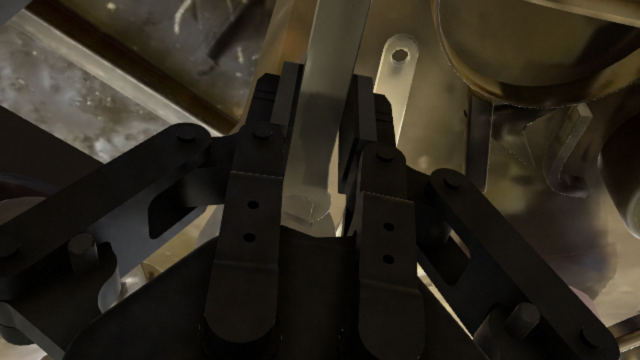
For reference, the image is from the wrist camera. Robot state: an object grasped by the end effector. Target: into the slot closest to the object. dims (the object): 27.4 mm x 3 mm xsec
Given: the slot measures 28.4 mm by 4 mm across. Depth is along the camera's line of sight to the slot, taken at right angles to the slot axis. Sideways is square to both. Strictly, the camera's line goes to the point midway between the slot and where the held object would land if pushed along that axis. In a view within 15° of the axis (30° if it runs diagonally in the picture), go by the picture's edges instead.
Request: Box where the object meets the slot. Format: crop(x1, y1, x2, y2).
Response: crop(220, 60, 500, 340)
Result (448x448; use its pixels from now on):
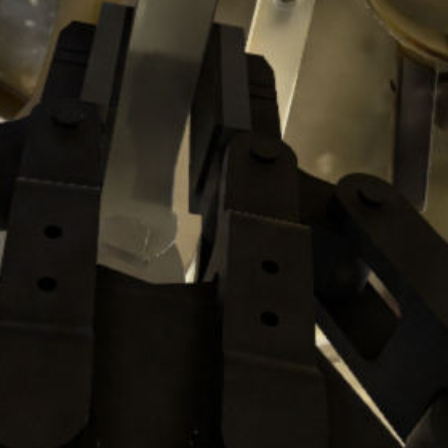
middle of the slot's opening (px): (102, 247)
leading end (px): (118, 251)
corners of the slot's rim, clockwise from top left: (57, 222), (148, 260), (147, 270), (55, 233)
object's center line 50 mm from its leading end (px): (151, 110)
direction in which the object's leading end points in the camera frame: [-0.18, 0.68, 0.71]
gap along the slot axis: 6 mm
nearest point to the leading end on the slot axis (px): (112, 234)
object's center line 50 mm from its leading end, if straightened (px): (220, 124)
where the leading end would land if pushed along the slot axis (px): (108, 263)

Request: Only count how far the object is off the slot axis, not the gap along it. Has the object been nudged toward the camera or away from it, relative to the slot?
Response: Toward it

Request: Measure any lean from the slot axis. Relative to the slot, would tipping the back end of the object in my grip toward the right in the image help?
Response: Yes

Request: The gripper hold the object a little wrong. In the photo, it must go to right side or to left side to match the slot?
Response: Left side

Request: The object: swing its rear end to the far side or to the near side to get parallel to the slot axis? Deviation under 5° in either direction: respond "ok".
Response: far side

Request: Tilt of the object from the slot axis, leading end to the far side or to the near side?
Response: far side
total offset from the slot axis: 5 mm
